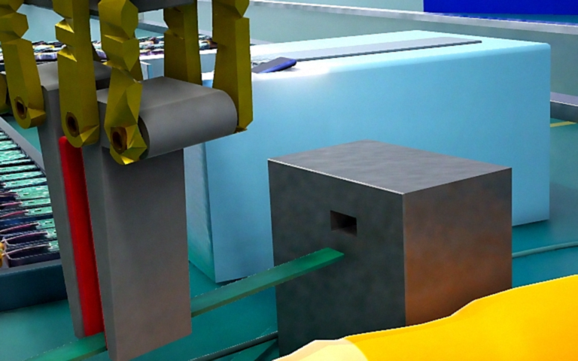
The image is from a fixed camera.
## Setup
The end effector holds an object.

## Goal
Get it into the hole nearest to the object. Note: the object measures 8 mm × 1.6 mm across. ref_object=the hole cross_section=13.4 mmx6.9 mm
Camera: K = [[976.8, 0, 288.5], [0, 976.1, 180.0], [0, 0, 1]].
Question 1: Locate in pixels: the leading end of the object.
(336, 252)
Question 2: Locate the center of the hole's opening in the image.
(343, 224)
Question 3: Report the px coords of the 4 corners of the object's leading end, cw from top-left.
(327, 247), (345, 254), (345, 258), (327, 251)
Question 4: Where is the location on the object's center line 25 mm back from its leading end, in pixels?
(275, 275)
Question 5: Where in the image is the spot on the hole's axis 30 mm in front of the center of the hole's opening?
(263, 244)
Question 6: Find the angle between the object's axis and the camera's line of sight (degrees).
51°
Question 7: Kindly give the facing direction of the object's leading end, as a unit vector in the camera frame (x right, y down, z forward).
[0.76, -0.23, 0.61]
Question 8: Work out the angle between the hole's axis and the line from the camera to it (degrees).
54°
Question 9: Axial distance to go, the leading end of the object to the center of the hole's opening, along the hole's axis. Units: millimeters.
1.9 mm
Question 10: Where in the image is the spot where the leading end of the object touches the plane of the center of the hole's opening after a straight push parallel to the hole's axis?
(341, 251)
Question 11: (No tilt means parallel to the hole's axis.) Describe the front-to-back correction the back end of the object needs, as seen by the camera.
Leaning away from the camera
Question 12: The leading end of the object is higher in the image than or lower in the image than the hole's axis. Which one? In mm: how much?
Lower, 8.1 mm
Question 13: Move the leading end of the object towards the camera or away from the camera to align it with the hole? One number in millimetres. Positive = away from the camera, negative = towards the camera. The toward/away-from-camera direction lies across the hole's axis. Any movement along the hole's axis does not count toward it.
-5.0
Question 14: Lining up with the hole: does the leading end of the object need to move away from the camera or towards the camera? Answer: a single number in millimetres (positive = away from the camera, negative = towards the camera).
-5.0
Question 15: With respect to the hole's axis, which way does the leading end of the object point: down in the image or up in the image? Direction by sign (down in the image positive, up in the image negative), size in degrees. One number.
-4
